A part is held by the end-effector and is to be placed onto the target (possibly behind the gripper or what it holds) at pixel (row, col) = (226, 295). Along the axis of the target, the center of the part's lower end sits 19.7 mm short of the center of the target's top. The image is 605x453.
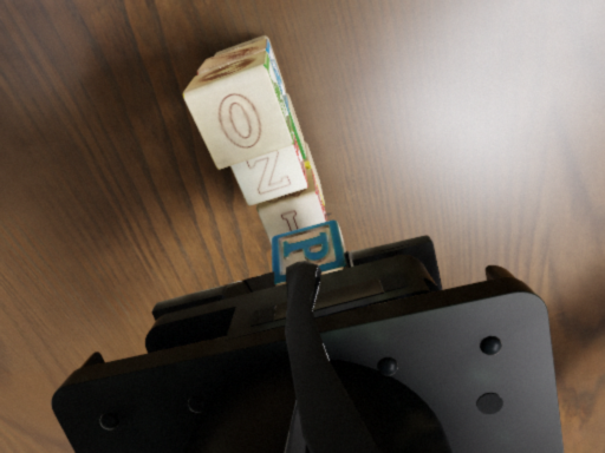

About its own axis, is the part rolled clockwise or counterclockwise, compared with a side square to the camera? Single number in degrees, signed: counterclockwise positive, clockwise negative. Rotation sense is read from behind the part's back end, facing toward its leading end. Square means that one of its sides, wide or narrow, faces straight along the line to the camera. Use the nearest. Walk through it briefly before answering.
Across its leading end, its midline runs from (281, 259) to (343, 242)
Square to the camera, that would run from (280, 255) to (344, 246)
So it's rolled about 10° counterclockwise
Answer: 10

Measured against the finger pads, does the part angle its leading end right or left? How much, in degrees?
Left, 1°

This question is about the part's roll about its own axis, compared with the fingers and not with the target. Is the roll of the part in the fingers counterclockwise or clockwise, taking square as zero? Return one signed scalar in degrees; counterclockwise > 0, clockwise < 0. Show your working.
Across its leading end, its midline runs from (281, 259) to (343, 242)
Square in the fingers, that would run from (281, 258) to (344, 243)
So it's rolled about 2° counterclockwise
Answer: 2

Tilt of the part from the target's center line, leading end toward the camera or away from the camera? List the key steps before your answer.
If it were straight, the part would be seen about 35° from end-on
It's seen about 43° from end-on
Its back end leans 43 - 35 = 8° away from the camera, so its leading end points toward the camera
Answer: Toward

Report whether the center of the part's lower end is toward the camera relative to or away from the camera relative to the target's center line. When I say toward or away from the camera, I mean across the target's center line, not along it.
Away

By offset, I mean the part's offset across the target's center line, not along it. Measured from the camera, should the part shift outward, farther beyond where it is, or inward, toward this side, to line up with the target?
Inward
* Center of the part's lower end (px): (312, 251)
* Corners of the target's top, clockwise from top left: (256, 210), (317, 192), (332, 241), (275, 257)
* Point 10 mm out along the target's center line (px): (296, 237)
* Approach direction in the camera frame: [-0.06, -0.52, 0.85]
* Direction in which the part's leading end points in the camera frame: [-0.07, -0.63, 0.77]
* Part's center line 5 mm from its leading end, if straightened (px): (313, 257)
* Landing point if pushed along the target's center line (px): (309, 228)
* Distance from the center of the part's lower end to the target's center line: 7.0 mm
